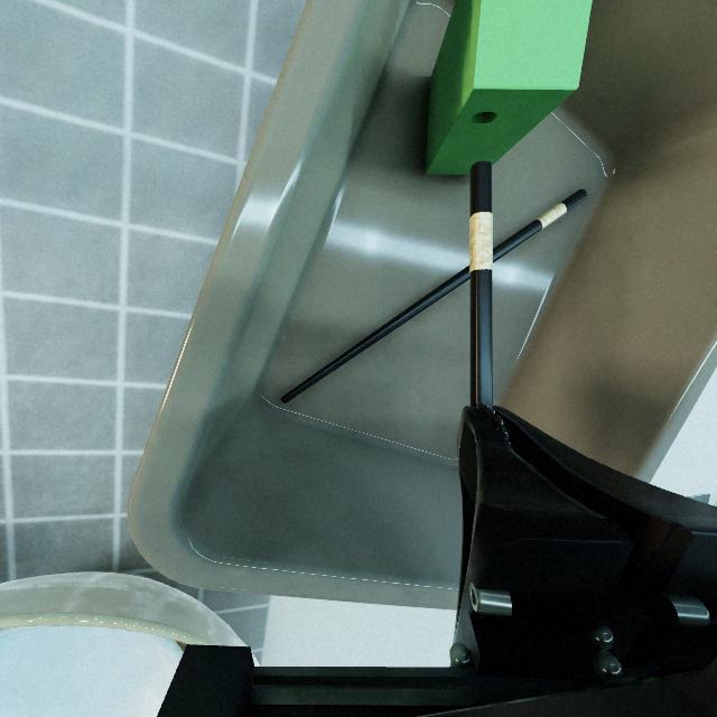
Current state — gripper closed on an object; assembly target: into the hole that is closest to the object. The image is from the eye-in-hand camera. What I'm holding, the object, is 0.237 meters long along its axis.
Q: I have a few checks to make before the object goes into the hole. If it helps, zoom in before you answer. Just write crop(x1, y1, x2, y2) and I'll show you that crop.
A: crop(330, 40, 550, 260)
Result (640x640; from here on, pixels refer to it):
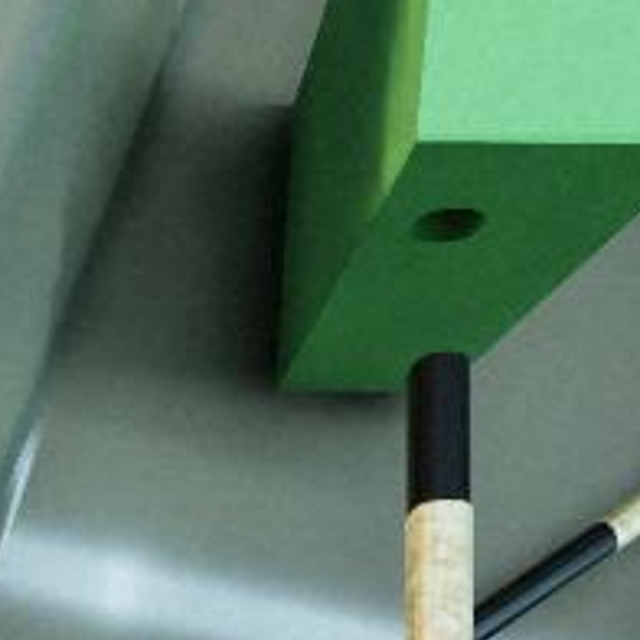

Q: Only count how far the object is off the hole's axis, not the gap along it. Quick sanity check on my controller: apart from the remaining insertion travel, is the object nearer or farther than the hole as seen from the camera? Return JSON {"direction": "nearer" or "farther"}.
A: {"direction": "nearer"}

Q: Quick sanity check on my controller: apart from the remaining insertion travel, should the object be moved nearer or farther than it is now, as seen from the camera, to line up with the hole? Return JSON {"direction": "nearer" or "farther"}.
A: {"direction": "farther"}

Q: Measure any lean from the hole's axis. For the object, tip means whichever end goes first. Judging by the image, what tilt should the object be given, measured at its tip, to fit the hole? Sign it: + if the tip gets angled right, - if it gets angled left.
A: 6°

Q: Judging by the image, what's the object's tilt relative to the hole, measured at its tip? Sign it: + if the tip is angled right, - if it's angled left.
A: -6°

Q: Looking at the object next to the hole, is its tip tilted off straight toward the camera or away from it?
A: Its tip is tilted off away from the camera.

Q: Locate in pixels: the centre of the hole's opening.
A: [446, 226]

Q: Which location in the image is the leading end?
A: [438, 364]

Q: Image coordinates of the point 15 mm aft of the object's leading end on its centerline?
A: [438, 482]

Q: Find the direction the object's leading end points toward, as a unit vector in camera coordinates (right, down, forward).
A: [0.00, -1.00, 0.00]

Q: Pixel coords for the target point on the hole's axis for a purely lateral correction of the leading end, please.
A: [431, 377]

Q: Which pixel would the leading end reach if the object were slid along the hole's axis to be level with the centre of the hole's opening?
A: [454, 206]
